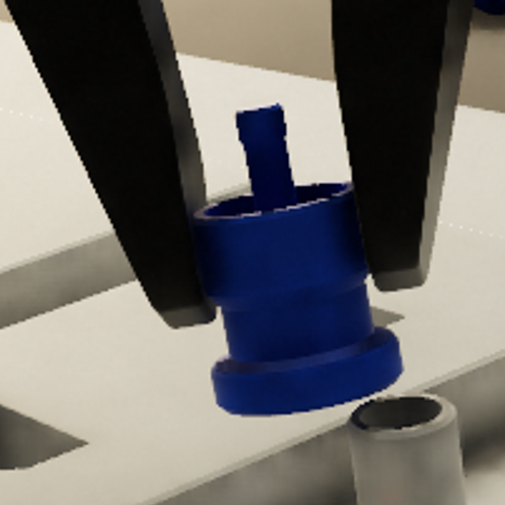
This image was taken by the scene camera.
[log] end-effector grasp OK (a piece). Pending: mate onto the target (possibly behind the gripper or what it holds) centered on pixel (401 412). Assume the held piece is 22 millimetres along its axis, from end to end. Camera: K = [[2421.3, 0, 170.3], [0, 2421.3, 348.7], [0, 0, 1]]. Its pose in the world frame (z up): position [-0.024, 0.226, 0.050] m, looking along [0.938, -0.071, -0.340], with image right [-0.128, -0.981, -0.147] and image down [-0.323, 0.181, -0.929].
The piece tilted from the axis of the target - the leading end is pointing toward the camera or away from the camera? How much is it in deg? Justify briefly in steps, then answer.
If it were straight, the piece would be seen about 69° from end-on
It's seen about 78° from end-on
Its back end leans 78 - 69 = 9° away from the camera, so its leading end points toward the camera
Answer: Toward, 9°
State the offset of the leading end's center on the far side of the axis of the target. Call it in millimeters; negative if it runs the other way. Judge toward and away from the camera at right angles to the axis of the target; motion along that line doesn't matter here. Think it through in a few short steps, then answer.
Leading end at [310, 390], target at [401, 412]
Gap along the axis ≈ 2.1 mm
Pushed straight on, it lands at [314, 416]
Its miss has a component of 7.5 px away from the camera
Scale that way ≈ 4.93 px/mm
Offset = 7.5 / 4.93 = 1.5 mm
Answer: 1.5
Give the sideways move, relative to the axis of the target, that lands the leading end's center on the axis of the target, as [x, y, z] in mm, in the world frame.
[-2.5, -6.3, 0.0]
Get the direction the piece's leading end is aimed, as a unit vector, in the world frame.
[-0.16, -0.03, -0.99]
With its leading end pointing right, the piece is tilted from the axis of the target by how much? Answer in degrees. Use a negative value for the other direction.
3
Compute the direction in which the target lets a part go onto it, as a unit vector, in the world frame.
[0.00, 0.00, -1.00]
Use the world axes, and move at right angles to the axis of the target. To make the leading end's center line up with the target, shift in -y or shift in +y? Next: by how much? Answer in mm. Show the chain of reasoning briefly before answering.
Move right ≈ 6.6 mm, along [-0.15, -0.99, 0.00]
Move away from the camera ≈ -1.5 mm, along [0.99, -0.15, 0.00]
y: 6.6 × -0.99 + -1.5 × -0.15 = -6.3 mm
Answer: -y, 6.3 mm
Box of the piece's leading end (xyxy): [217, 365, 404, 418]
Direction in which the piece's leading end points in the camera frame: [0.19, 0.96, 0.19]
